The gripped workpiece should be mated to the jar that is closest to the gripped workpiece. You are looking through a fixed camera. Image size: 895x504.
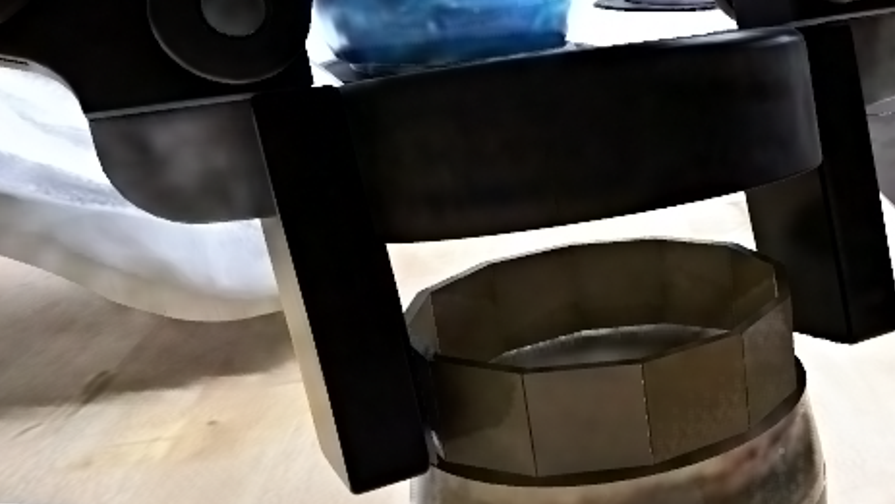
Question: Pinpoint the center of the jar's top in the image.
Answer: (601, 293)
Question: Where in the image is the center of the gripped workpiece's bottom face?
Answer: (599, 199)
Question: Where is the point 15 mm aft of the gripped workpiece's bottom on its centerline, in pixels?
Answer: (572, 59)
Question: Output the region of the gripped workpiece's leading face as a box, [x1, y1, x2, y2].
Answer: [354, 160, 823, 253]
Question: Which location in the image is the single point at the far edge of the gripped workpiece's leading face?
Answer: (598, 177)
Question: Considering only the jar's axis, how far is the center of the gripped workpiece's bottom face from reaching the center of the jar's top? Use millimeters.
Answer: 11 mm
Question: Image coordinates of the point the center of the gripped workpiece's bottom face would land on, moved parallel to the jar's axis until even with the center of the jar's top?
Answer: (611, 299)
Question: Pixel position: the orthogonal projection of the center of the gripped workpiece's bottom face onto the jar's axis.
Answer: (589, 195)
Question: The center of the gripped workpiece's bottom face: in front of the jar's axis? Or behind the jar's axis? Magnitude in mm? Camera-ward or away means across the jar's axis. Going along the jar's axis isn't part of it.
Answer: In front, 2 mm
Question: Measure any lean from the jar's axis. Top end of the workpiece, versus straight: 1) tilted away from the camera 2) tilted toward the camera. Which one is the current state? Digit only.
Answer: 1
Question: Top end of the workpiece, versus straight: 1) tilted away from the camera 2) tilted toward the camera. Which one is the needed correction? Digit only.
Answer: 2
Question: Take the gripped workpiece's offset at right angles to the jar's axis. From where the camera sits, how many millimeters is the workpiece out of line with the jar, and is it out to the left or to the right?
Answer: 1 mm, to the right
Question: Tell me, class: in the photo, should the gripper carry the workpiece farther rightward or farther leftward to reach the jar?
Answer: It should carry it farther leftward.
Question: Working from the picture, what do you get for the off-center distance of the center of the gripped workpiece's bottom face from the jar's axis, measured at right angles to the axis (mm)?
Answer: 2 mm
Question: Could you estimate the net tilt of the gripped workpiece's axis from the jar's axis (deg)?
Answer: 9 degrees
